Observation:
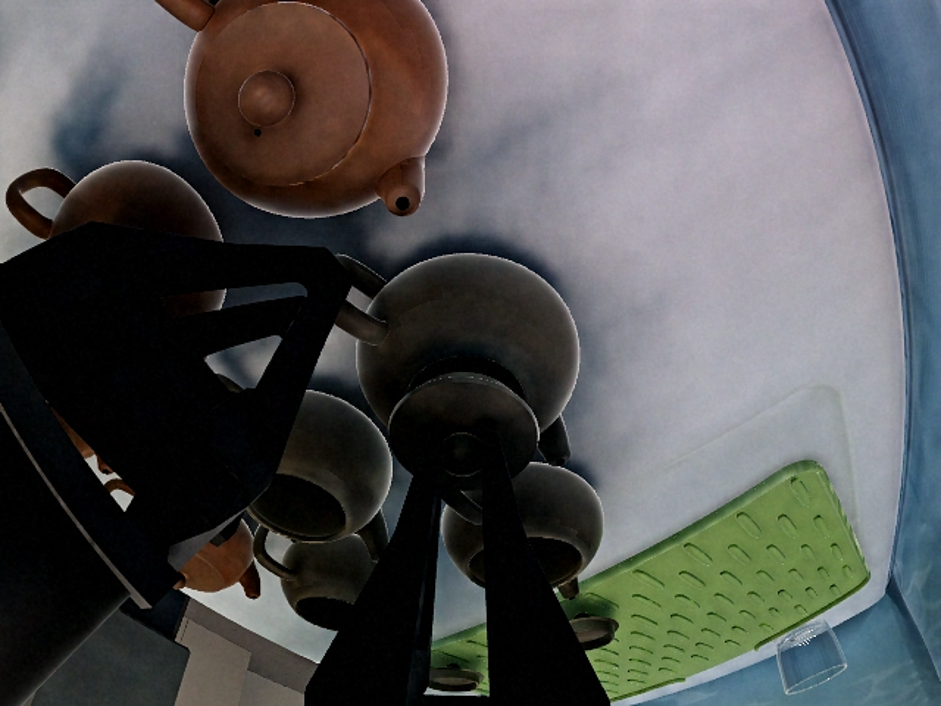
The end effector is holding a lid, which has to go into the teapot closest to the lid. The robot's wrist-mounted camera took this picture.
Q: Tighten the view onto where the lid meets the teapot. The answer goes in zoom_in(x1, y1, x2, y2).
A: zoom_in(320, 290, 540, 510)
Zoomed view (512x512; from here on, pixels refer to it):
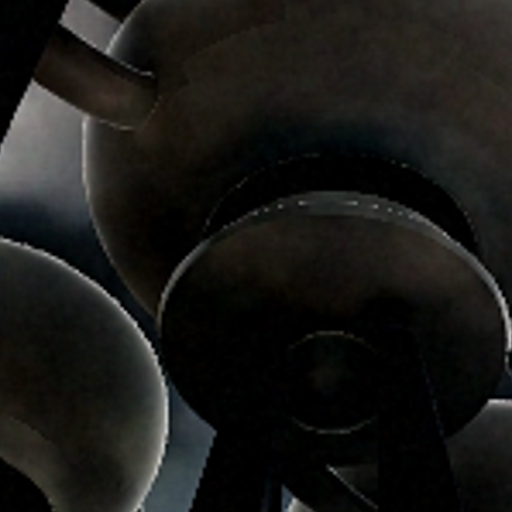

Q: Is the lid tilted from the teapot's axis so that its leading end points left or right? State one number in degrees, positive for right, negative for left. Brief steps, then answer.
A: Leading end at (335, 298)
20 mm back along its center line: (329, 407)
If it were straight, that would be at (331, 409)
The difference has a component of 1.6 px left
At about 8.42 px/mm, that's 1.6 / 8.42 = 0.2 mm
Its back end leans asin(0.2 / 20) = 1° that way, so its leading end points right
So: +1

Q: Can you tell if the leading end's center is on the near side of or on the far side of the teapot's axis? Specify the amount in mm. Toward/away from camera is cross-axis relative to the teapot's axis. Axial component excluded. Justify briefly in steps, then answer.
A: Leading end at (335, 298), teapot at (337, 268)
Gap along the axis ≈ 9.3 mm
Pushed straight in, it lands at (337, 254)
Its miss has a component of 14.8 px to the near side
Scale that way ≈ 5.45 px/mm
Offset = 14.8 / 5.45 = 2.7 mm
So: near side, 2.7 mm

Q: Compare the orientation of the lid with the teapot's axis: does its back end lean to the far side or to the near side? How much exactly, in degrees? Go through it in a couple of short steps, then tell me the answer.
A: Leading end at (335, 298)
20 mm back along its center line: (329, 407)
If it were straight, that would be at (331, 409)
The difference has a component of 2.4 px to the near side
At about 5.6 px/mm, that's 2.4 / 5.6 = 0.4 mm
Its back end leans asin(0.4 / 20) = 1° that way, so its leading end points to the far side
So: near side, 1°
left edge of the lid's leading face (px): (199, 291)
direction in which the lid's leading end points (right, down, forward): [0.03, -0.55, 0.84]
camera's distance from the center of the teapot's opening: 16.0 cm
